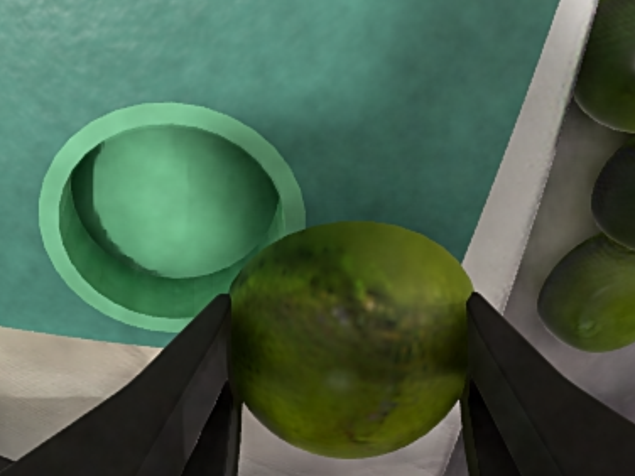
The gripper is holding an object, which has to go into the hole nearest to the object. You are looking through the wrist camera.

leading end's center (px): [350, 328]
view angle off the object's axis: 43°
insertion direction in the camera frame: [-0.25, -0.43, 0.87]
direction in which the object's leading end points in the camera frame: [-0.12, -0.40, 0.91]
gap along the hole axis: 24.7 mm
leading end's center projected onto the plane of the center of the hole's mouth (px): [328, 244]

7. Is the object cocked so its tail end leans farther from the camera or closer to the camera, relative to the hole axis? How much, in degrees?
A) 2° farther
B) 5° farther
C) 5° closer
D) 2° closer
D

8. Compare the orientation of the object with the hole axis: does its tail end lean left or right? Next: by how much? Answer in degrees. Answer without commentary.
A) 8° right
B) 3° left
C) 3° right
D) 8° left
D

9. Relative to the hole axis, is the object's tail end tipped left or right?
left

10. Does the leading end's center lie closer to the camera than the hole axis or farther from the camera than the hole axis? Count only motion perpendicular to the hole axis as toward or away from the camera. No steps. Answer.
farther
